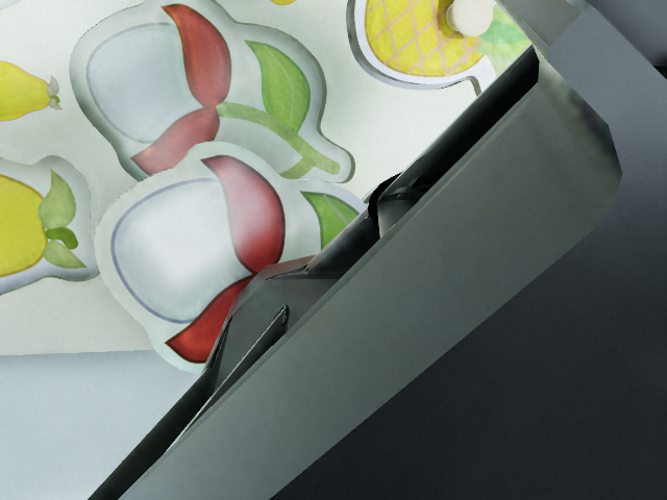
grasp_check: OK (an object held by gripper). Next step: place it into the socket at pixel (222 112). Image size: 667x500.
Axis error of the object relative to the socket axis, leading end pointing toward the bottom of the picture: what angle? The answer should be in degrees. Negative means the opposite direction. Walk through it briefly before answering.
Leading end at (268, 279)
10 mm back along its center line: (280, 285)
If it were straight, that would be at (281, 289)
The difference has a component of 3.7 px toward the top of the picture
At about 4.55 px/mm, that's 3.7 / 4.55 = 0.8 mm
Its rear end leans asin(0.8 / 10) = 5° that way, so its leading end points toward the bottom of the picture
So: 5
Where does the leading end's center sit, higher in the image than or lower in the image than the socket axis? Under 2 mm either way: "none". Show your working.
Leading end at (268, 279), socket at (222, 112)
Gap along the axis ≈ 36.4 mm
Pushed straight in, it lands at (231, 252)
Its miss has a component of 139.9 px toward the bottom of the picture
Scale that way ≈ 3.71 px/mm
Offset = 139.9 / 3.71 = 37.7 mm
So: lower
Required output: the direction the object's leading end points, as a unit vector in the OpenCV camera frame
[-0.36, -0.09, 0.93]
